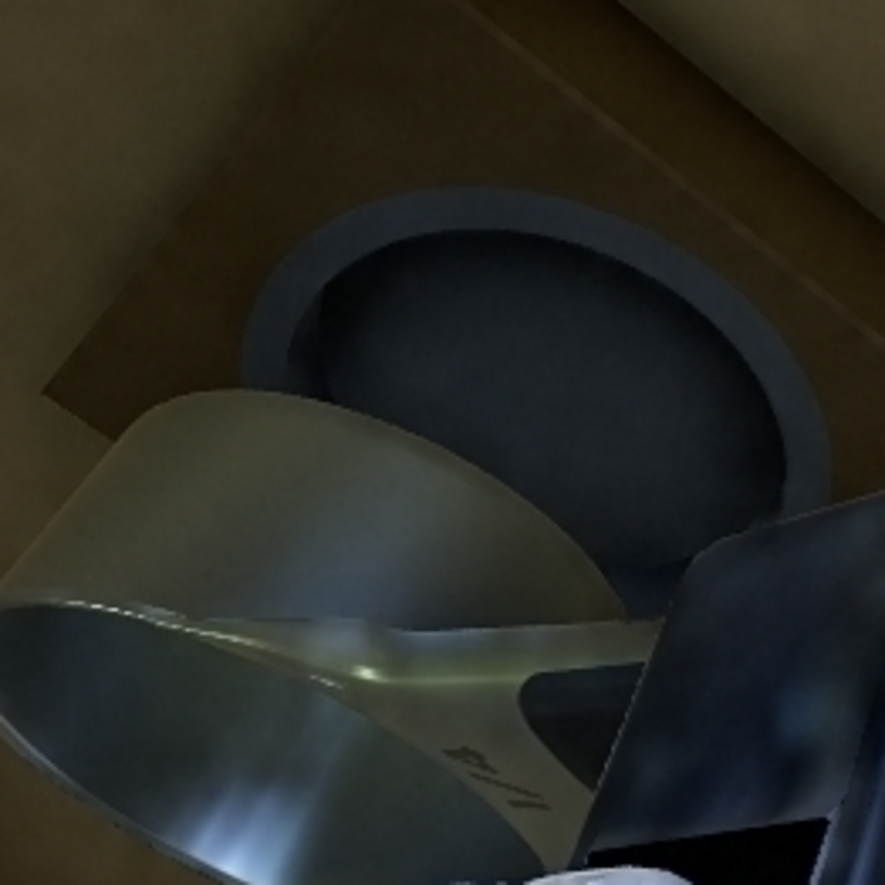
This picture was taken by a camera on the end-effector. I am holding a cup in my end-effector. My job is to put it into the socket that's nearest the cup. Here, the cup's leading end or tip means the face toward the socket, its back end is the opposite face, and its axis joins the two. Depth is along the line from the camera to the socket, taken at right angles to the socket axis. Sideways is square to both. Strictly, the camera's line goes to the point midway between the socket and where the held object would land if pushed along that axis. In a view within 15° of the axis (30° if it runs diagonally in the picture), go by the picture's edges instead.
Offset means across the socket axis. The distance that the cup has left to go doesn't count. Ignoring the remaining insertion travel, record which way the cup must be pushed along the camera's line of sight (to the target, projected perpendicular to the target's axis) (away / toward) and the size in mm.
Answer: Away, 4 mm
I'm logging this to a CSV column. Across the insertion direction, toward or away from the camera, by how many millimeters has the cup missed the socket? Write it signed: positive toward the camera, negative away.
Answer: 4
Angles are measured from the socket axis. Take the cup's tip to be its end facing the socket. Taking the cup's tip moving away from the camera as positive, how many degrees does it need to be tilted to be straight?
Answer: 15°
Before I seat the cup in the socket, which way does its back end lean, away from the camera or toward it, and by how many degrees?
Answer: Away from the camera, by 15 degrees.
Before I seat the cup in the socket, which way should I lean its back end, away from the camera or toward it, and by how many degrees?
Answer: Toward the camera, by 15 degrees.
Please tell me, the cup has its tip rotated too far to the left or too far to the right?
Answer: Too far to the right.
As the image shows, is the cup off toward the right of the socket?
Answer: No
